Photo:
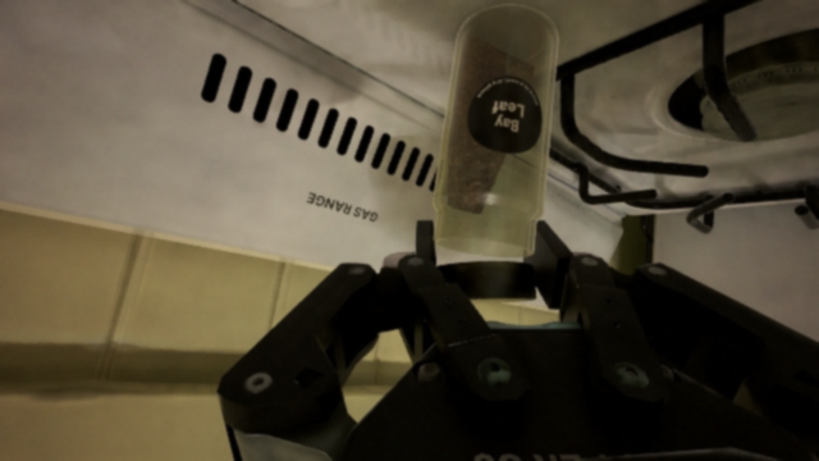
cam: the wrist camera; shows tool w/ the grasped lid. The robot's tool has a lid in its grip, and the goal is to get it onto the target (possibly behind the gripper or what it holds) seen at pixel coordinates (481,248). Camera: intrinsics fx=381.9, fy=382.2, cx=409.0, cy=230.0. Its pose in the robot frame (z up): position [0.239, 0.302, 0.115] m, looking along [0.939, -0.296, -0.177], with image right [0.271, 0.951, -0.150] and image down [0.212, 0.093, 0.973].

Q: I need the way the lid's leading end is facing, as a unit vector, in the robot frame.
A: [0.00, -0.17, -0.99]
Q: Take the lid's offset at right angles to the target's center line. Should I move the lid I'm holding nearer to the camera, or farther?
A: I should move it nearer.
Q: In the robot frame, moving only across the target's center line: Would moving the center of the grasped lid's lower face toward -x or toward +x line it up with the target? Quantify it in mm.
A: Unclear from this view: somewhere between 27.0 mm -x and 16.0 mm -x. A closer look or another angle would help.
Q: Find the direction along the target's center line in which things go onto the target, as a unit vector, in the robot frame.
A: [0.00, 0.00, -1.00]
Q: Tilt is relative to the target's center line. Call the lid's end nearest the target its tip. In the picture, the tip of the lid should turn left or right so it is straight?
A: right
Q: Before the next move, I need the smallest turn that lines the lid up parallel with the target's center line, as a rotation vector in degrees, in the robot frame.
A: [10, 0, 0]
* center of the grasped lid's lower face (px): x=480, y=268
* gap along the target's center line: 5.3 mm
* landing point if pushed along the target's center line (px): x=482, y=255
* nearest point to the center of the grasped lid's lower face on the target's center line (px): x=480, y=262
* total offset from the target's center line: 19.2 mm
